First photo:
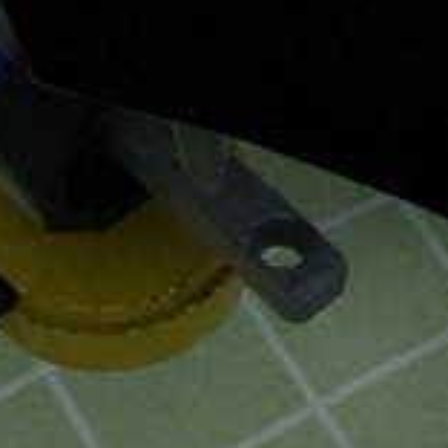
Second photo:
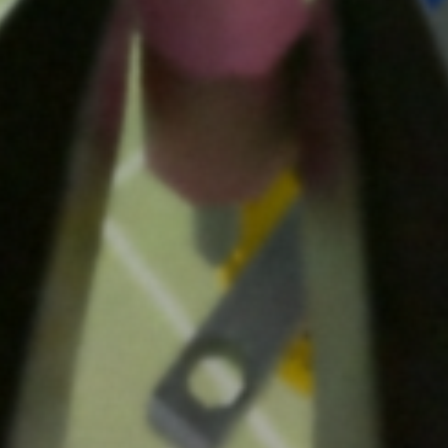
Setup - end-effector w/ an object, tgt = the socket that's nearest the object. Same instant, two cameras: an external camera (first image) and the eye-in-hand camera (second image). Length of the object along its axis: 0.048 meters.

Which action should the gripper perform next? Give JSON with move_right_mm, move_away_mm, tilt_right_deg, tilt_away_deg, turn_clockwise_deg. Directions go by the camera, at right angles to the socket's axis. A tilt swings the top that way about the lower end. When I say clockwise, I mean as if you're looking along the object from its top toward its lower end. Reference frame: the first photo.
{"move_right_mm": 8.9, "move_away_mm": -0.9, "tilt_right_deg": 7, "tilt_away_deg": -1, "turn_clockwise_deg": 0}
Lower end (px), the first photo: [210, 187]
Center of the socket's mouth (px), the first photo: [283, 241]
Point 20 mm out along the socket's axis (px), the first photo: [295, 140]
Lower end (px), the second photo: [215, 259]
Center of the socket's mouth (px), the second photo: [216, 372]
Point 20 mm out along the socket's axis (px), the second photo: [217, 315]
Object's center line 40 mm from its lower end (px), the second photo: [220, 51]
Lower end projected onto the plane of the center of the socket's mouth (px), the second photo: [215, 287]
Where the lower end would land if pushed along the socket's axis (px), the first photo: [209, 231]
